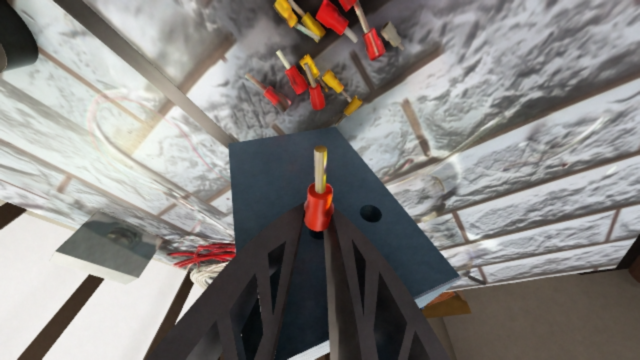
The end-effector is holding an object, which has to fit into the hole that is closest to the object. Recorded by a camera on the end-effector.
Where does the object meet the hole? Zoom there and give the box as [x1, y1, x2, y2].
[210, 110, 400, 300]
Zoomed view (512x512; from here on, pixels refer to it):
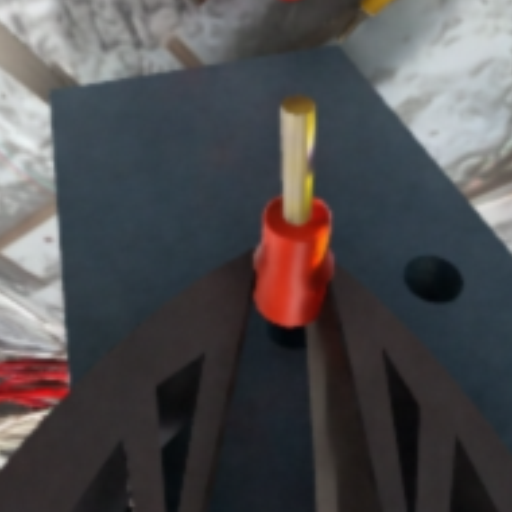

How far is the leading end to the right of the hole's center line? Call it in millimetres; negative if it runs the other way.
-0.7

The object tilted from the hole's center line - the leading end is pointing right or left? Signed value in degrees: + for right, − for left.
-1

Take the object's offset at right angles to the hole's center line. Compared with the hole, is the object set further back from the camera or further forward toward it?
Further forward

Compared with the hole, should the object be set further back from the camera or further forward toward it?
Further back
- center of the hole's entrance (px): (294, 320)
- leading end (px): (291, 295)
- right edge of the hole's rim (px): (326, 321)
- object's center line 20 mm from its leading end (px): (299, 194)
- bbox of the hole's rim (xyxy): [262, 293, 326, 349]
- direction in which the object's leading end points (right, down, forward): [-0.05, 0.72, 0.69]
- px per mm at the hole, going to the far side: 4.8
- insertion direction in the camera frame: [-0.03, 0.72, 0.69]
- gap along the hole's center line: 21.5 mm
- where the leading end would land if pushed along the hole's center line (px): (288, 370)
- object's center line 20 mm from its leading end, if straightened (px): (295, 194)
